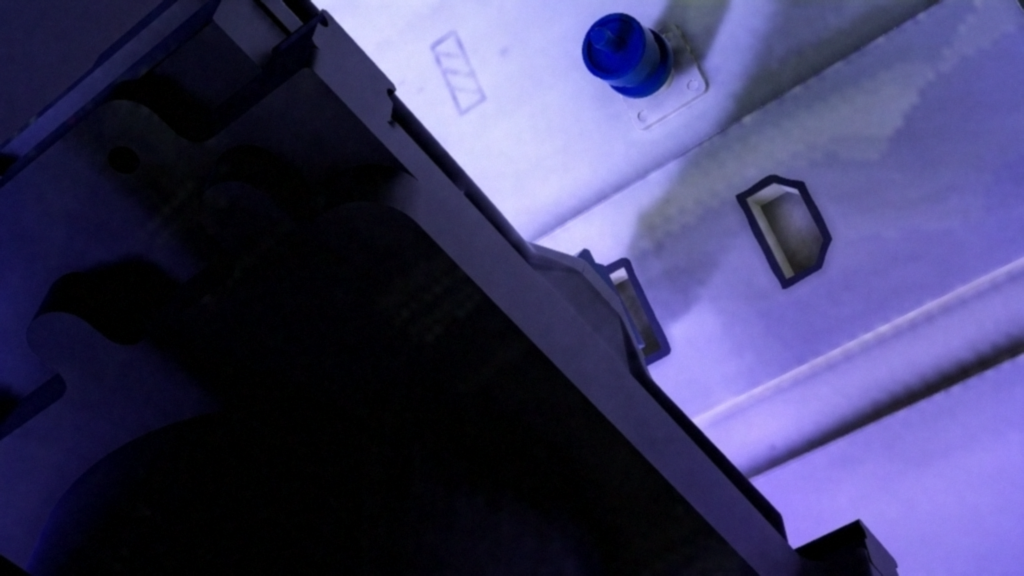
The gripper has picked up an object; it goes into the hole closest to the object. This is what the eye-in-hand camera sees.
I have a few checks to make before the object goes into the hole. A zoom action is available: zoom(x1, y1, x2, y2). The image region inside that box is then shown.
zoom(590, 230, 770, 410)
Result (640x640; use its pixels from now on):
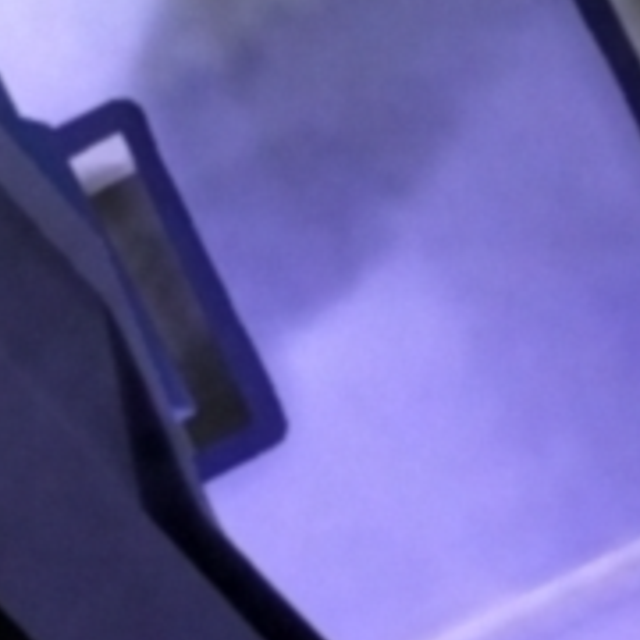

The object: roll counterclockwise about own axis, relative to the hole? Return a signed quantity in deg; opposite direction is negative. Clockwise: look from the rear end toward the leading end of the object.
3

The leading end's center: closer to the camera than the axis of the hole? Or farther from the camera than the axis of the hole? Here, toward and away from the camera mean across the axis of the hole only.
Closer

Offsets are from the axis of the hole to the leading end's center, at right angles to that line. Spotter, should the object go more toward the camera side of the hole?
No

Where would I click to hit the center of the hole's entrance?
(132, 302)

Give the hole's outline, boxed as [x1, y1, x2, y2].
[12, 125, 256, 479]

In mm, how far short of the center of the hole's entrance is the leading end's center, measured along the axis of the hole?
13 mm

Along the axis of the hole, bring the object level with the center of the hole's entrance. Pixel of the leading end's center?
(159, 309)
